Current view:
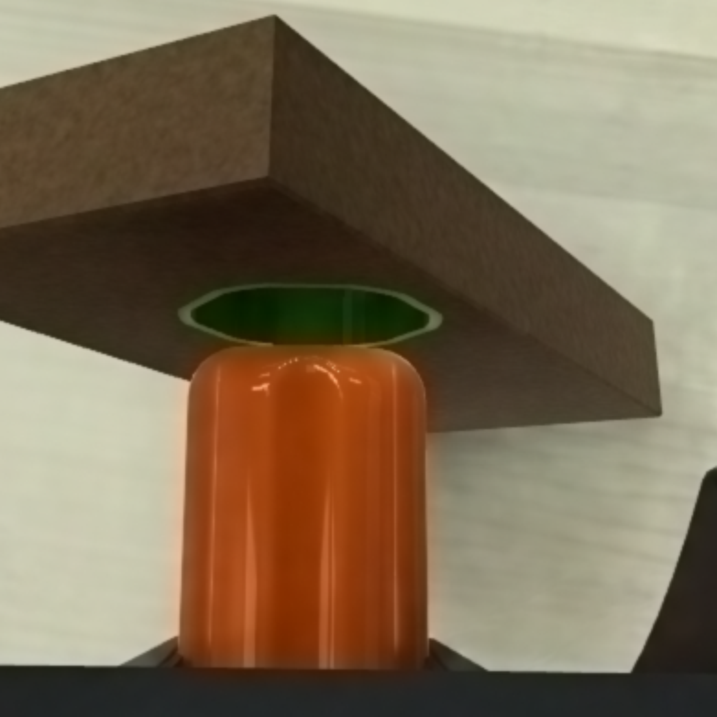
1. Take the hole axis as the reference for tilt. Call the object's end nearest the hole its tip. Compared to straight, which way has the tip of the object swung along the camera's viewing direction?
Toward the camera
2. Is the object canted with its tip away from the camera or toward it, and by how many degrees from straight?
Tip toward the camera, 10.8°
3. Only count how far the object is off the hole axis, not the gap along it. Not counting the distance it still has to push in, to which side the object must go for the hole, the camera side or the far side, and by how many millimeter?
To the far side, 20.4 mm.
